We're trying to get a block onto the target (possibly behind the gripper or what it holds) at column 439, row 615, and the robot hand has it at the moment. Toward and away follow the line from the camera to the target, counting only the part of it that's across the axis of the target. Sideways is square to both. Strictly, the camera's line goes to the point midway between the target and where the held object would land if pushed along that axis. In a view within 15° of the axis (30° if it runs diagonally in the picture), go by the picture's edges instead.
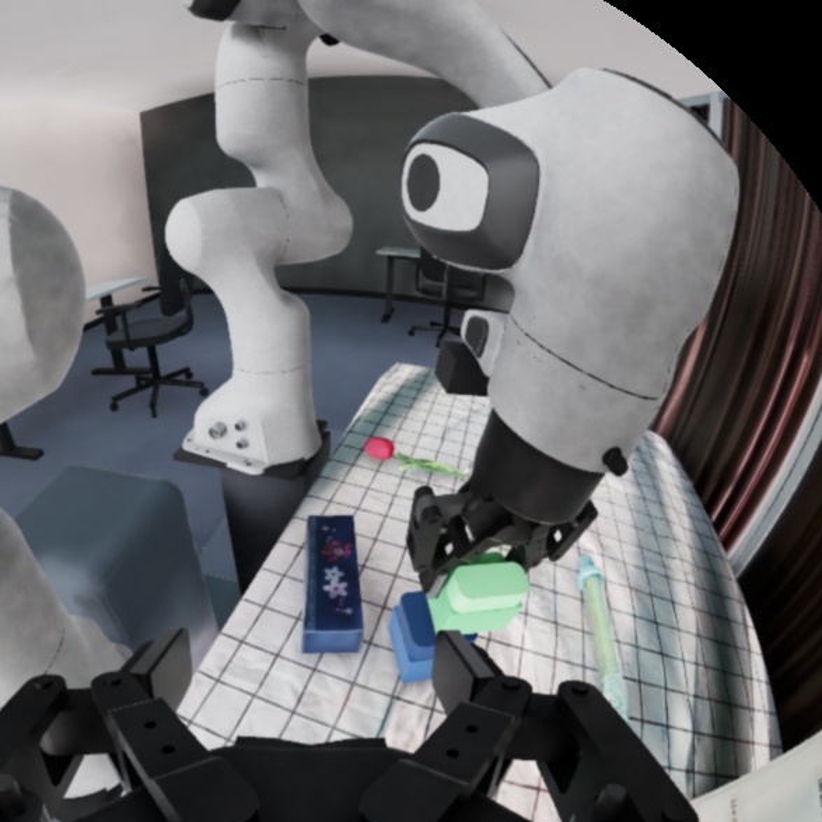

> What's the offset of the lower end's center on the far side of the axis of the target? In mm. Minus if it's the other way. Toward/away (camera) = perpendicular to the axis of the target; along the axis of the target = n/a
9

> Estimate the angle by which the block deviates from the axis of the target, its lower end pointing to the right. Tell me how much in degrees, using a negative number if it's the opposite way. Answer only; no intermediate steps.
-7

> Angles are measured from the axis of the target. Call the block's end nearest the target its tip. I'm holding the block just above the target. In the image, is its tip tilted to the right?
No

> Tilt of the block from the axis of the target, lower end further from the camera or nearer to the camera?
further

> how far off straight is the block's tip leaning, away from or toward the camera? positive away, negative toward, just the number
+7°
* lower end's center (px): [462, 600]
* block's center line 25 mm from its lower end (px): [472, 584]
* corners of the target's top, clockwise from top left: [398, 592], [459, 586], [481, 639], [414, 649]
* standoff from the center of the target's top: 19 mm
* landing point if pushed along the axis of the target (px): [456, 614]
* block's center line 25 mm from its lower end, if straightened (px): [470, 580]
